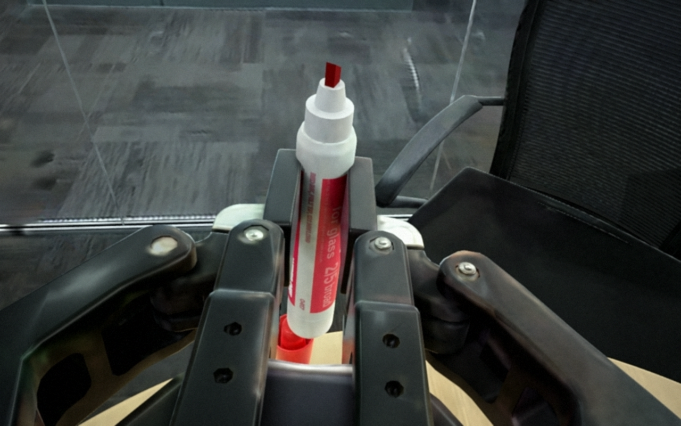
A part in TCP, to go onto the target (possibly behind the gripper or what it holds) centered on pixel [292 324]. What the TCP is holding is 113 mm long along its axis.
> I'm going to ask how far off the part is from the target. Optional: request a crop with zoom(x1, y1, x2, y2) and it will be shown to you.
zoom(260, 270, 360, 370)
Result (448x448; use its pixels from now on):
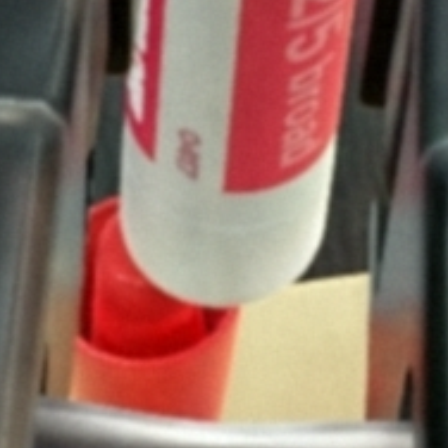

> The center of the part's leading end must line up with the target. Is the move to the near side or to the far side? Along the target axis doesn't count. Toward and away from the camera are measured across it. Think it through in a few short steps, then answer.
Bottom at (221, 222), target at (144, 242)
Gap along the axis ≈ 6.2 mm
Pushed straight on, it lands at (221, 261)
Its miss has a component of 21.6 px to the near side
Scale that way ≈ 9.22 px/mm
Offset = 21.6 / 9.22 = 2.3 mm
Answer: Far side

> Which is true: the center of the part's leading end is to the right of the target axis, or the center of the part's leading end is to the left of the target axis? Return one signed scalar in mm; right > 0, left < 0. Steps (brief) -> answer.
Bottom at (221, 222), target at (144, 242)
Gap along the axis ≈ 6.2 mm
Pushed straight on, it lands at (221, 261)
Its miss has a component of 76.5 px right
Scale that way ≈ 10.91 px/mm
Offset = 76.5 / 10.91 = 7.0 mm
Answer: 7.0

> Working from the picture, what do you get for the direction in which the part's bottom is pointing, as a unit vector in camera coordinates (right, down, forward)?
[-0.10, 0.71, 0.69]
